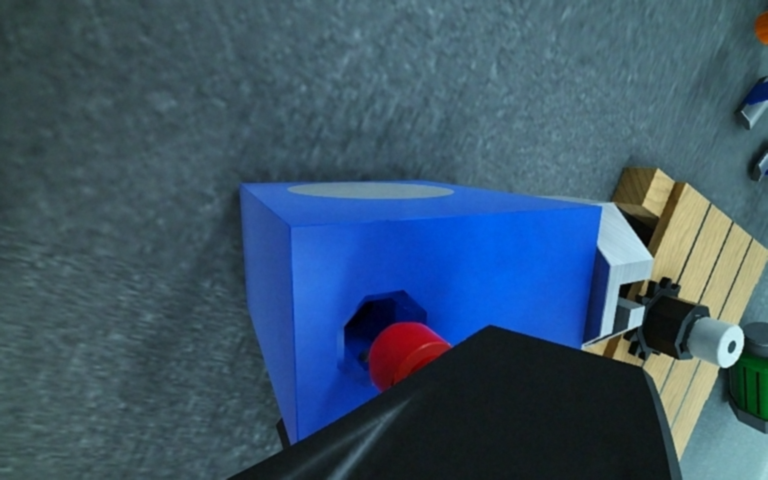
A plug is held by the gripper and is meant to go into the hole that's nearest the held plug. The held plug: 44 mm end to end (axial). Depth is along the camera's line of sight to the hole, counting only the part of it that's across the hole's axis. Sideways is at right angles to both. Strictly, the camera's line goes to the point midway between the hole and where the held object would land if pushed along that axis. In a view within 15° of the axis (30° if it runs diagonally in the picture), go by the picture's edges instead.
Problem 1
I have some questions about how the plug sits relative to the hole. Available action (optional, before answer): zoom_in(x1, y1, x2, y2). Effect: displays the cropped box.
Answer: zoom_in(270, 260, 470, 460)
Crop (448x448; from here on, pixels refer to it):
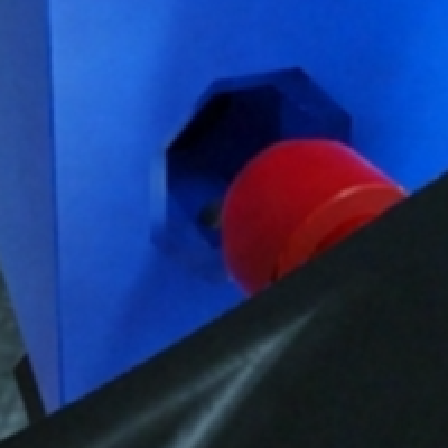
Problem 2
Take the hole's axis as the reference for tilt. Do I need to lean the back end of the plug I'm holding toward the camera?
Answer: Yes.
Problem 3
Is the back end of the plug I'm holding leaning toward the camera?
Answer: No.
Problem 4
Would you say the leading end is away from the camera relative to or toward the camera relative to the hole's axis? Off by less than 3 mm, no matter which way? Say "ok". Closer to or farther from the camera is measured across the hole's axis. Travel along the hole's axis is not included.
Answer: ok
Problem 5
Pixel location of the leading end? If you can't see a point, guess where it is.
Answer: [277, 197]
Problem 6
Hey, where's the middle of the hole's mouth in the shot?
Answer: [255, 177]
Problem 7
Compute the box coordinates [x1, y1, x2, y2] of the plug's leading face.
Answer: [215, 133, 335, 260]
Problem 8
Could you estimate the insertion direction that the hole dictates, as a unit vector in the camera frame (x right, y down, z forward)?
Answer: [-0.43, -0.20, 0.88]
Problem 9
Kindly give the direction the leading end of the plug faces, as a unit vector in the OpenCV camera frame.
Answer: [-0.49, -0.28, 0.83]
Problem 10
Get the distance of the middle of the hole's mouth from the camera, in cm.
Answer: 8.8 cm
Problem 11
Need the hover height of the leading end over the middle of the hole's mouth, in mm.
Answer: 4.1 mm
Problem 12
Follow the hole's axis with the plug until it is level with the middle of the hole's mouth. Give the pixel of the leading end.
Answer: [259, 179]
